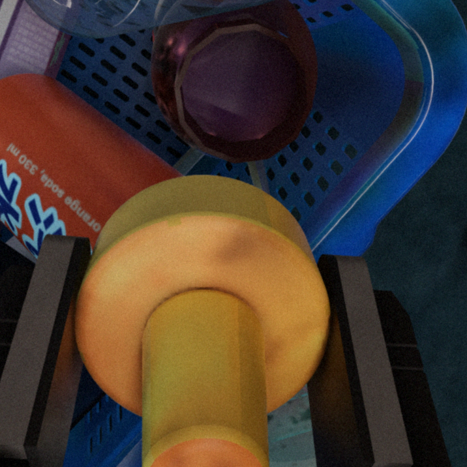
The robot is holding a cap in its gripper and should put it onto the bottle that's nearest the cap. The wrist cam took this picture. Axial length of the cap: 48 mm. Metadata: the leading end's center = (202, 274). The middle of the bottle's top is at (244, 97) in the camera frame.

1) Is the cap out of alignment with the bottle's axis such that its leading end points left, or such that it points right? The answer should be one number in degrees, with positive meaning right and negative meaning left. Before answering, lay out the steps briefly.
Leading end at (202, 274)
30 mm back along its center line: (204, 381)
If it were straight, that would be at (206, 377)
The difference has a component of 2.6 px left
At about 7.11 px/mm, that's 2.6 / 7.11 = 0.4 mm
Its tail end leans asin(0.4 / 30) = 1° that way, so its leading end points right
Answer: 1
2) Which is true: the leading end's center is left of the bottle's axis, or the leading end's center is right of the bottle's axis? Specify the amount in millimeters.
Left, 15.4 mm
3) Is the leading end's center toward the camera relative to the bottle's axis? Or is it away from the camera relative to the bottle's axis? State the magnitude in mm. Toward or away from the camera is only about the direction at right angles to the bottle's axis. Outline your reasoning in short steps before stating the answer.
Leading end at (202, 274), bottle at (244, 97)
Gap along the axis ≈ 51.3 mm
Pushed straight on, it lands at (199, 182)
Its miss has a component of 76.3 px away from the camera
Scale that way ≈ 3.75 px/mm
Offset = 76.3 / 3.75 = 20.3 mm
Answer: Away, 20.3 mm
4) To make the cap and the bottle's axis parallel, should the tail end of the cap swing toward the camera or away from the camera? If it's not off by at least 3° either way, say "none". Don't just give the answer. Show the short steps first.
If it were straight, the cap would be seen about 29° from end-on
It's seen about 30° from end-on
Its tail end leans 30 - 29 = 1° away from the camera, so its leading end points toward the camera
Answer: none
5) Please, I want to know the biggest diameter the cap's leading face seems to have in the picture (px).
218 px
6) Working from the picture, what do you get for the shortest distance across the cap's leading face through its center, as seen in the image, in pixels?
190 px
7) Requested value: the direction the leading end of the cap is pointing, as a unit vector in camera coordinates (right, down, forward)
[-0.03, -0.42, 0.91]
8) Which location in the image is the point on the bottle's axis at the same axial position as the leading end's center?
(269, 157)
